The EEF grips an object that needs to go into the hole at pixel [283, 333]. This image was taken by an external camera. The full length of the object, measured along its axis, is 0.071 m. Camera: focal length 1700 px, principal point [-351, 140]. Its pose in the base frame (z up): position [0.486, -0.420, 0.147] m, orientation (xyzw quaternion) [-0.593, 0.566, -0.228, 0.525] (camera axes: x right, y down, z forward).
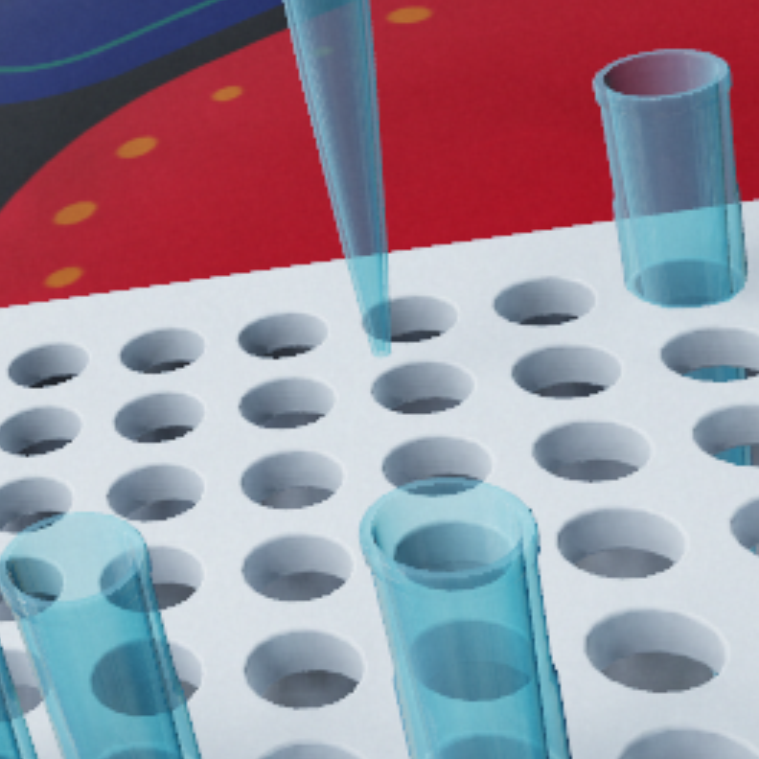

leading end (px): [381, 353]
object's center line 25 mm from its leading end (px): [339, 80]

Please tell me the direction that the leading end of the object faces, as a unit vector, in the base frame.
[-0.01, 0.04, -1.00]

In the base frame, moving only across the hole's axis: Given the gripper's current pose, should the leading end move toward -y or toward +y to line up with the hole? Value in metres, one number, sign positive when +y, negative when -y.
0.008

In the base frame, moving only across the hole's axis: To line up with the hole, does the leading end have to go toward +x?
yes

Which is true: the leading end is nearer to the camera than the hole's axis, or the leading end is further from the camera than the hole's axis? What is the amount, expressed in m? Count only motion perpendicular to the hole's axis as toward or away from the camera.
nearer, 0.008 m

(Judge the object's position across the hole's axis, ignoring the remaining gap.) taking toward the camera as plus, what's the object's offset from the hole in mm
+8 mm

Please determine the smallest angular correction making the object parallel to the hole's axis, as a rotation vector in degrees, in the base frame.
[-2, -1, 0]

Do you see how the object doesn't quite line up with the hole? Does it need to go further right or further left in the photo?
It needs to go further left.

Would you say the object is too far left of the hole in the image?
No

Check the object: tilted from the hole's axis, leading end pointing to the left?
yes

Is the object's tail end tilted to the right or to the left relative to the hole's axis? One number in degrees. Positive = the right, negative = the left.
2

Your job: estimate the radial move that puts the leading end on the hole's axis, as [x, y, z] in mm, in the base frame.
[8.0, 7.7, 0.0]
